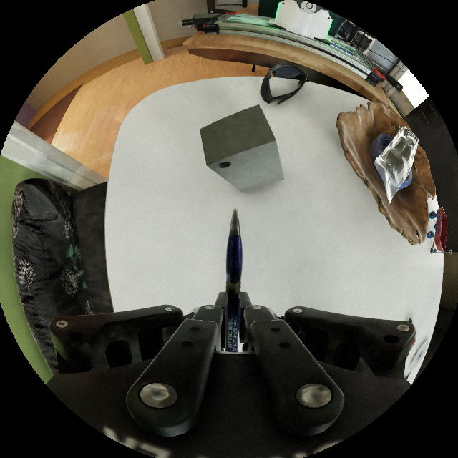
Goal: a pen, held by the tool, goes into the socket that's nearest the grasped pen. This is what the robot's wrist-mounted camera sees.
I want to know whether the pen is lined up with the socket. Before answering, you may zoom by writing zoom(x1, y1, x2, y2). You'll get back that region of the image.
zoom(160, 130, 300, 270)
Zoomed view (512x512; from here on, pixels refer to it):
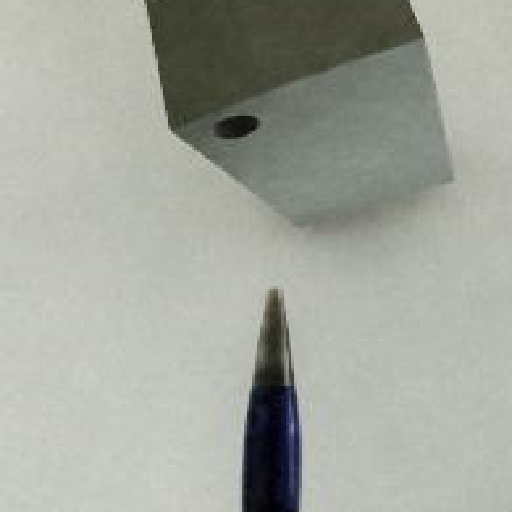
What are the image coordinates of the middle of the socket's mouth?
(236, 127)
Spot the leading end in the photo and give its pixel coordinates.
(274, 288)
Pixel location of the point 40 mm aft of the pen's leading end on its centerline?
(270, 497)
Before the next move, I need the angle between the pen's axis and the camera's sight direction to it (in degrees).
76.9 degrees
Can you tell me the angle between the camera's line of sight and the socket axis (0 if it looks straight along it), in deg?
61.2 degrees
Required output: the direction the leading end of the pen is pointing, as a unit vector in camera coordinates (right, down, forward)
[0.02, -0.99, 0.11]
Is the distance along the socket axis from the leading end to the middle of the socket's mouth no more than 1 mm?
No
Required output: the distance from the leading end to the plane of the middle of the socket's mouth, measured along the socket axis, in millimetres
33.0 mm
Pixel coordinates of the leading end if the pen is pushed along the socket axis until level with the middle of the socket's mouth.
(240, 140)
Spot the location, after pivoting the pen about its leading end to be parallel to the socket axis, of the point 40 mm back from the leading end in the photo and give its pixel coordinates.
(320, 492)
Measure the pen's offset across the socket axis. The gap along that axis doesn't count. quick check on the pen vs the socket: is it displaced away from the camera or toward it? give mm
away from the camera, 6.0 mm
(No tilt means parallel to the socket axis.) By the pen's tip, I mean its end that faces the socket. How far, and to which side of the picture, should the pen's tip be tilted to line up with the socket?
13.4° to the left
